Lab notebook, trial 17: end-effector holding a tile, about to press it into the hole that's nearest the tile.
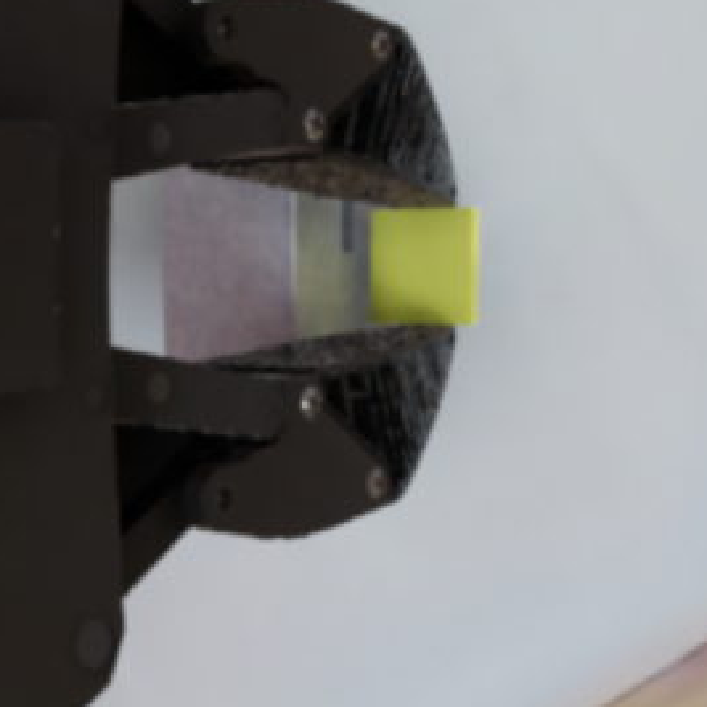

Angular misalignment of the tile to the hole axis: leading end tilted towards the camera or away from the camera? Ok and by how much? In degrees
away, 1°
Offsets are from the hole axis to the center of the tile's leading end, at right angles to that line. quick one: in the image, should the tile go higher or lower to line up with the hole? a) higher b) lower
a
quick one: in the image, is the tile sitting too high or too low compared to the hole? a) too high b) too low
b
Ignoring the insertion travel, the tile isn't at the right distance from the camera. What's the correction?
Bring it closer to the camera.
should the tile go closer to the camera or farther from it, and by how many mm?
closer to the camera, 4 mm
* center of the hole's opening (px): (348, 192)
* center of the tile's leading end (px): (374, 266)
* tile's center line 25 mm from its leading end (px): (473, 266)
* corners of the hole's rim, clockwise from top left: (344, 131), (355, 134), (353, 252), (342, 252)
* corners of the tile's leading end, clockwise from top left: (371, 209), (379, 210), (377, 323), (370, 323)
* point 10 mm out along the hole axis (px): (386, 189)
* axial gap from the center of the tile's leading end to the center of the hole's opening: 4 mm
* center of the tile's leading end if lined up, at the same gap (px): (363, 191)
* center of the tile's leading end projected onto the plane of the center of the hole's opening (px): (359, 267)
